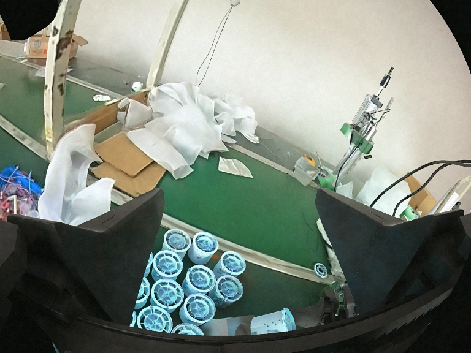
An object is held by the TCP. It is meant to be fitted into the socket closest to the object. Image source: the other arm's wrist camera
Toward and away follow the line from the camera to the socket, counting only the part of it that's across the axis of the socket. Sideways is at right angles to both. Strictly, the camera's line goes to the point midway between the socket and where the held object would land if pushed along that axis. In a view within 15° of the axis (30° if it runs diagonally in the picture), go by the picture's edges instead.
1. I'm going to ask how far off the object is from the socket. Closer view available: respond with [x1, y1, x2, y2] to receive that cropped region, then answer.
[210, 253, 310, 353]
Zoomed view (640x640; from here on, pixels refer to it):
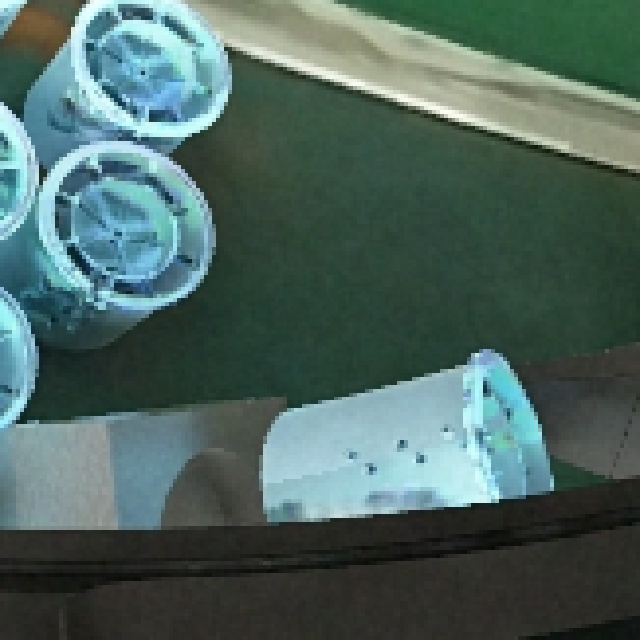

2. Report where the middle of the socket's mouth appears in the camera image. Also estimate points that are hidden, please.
(220, 544)

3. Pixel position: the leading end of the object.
(309, 502)

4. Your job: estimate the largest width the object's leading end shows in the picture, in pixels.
188 px

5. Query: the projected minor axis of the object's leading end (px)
86 px

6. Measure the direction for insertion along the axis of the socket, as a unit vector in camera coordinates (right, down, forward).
[-0.81, 0.41, 0.42]

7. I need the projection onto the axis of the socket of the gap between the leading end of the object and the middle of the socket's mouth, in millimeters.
24.9 mm

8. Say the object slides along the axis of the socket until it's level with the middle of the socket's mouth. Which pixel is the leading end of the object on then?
(224, 506)

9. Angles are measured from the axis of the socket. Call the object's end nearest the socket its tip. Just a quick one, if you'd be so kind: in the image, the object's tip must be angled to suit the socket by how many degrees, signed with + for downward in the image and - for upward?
-7°

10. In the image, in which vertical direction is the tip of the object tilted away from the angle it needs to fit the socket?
Down

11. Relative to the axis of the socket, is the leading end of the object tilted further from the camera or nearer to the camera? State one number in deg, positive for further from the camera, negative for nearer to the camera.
-5

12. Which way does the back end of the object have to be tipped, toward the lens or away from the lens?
Toward the lens

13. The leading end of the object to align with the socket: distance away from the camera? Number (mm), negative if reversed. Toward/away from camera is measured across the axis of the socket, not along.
-2.1
